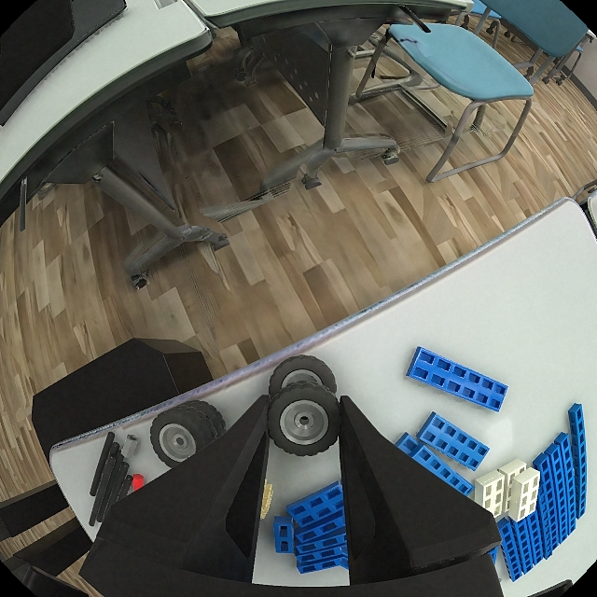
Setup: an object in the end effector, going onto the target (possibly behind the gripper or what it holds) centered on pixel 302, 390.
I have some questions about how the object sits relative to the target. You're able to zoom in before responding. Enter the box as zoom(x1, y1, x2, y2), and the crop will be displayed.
zoom(200, 320, 380, 500)
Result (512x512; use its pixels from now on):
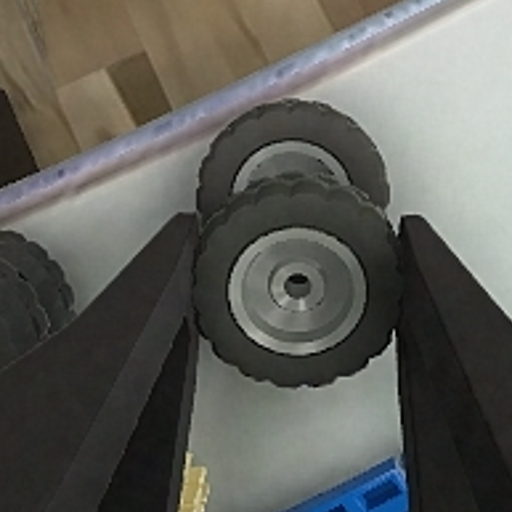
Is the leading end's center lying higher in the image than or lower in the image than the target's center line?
lower
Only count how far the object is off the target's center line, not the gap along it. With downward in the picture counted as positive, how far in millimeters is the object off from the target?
+9.7 mm
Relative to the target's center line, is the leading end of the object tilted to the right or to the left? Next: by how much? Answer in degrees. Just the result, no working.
0°
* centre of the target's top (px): (291, 200)
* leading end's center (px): (299, 265)
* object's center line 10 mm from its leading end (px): (297, 285)
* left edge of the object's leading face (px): (200, 263)
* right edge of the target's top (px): (388, 200)
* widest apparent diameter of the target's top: 190 px
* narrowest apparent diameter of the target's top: 183 px
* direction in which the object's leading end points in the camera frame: [0.04, 0.14, 0.99]
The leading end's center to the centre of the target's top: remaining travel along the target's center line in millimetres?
Can't tell exactly from nearly end-on: roughly 0 to 6 mm. A side view would help.
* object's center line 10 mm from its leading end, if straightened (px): (297, 284)
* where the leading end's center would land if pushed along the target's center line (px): (299, 261)
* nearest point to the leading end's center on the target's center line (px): (291, 203)
